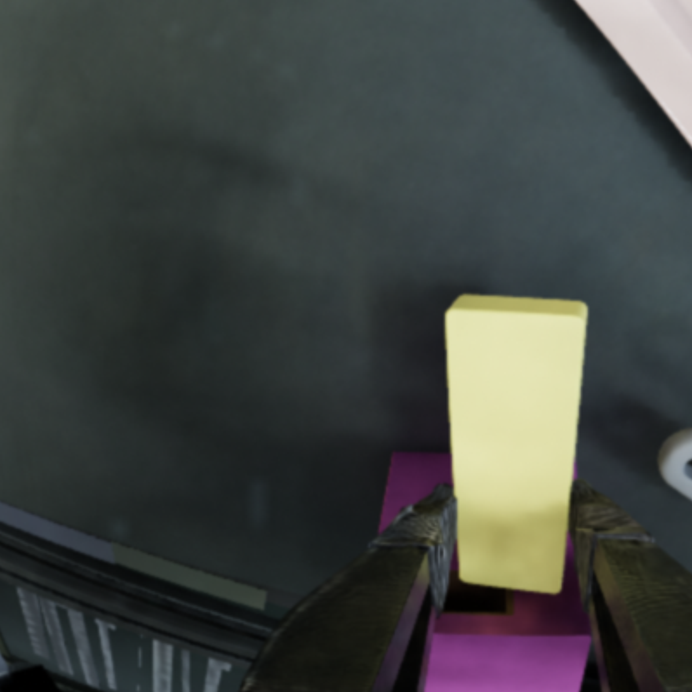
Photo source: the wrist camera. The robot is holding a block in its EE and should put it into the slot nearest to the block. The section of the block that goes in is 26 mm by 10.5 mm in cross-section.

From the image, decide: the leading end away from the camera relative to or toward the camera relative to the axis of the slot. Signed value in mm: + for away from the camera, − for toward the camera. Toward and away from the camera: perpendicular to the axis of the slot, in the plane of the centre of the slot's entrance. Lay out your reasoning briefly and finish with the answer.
Leading end at (512, 575), slot at (452, 591)
Gap along the axis ≈ 1.7 mm
Pushed straight in, it lands at (512, 579)
Its miss has a component of 11.2 px away from the camera
Scale that way ≈ 3.15 px/mm
Offset = 11.2 / 3.15 = 3.6 mm
Final answer: +3.6

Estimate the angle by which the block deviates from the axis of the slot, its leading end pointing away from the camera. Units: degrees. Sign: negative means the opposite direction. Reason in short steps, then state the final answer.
Leading end at (512, 575)
50 mm back along its center line: (514, 415)
If it were straight, that would be at (518, 433)
The difference has a component of 19.2 px away from the camera
At about 3.19 px/mm, that's 19.2 / 3.19 = 6.0 mm
Its tail end leans asin(6.0 / 50) = 7° that way, so its leading end points toward the camera
Final answer: -7

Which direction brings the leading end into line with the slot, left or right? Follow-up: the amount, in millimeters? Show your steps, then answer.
Leading end at (512, 575), slot at (452, 591)
Gap along the axis ≈ 1.7 mm
Pushed straight in, it lands at (512, 579)
Its miss has a component of 60.0 px right
Scale that way ≈ 3.87 px/mm
Offset = 60.0 / 3.87 = 15.5 mm
Final answer: left, 15.5 mm

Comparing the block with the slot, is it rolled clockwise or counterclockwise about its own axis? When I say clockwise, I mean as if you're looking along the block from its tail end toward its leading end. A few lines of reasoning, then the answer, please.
Across its leading end, its midline runs from (464, 569) to (561, 581)
Matched to the slot, that would run from (463, 575) to (562, 575)
So it's rolled about 9° clockwise
Final answer: clockwise

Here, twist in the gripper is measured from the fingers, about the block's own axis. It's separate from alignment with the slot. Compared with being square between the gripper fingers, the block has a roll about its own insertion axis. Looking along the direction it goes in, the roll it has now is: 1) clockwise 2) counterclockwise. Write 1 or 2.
1

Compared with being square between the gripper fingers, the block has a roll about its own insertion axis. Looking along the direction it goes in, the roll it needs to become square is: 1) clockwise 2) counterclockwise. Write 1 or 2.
2

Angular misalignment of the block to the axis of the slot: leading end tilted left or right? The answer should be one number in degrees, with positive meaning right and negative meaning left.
+1
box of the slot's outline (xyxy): [396, 570, 507, 613]
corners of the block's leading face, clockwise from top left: (468, 555), (563, 567), (559, 596), (459, 583)
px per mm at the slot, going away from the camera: 3.2
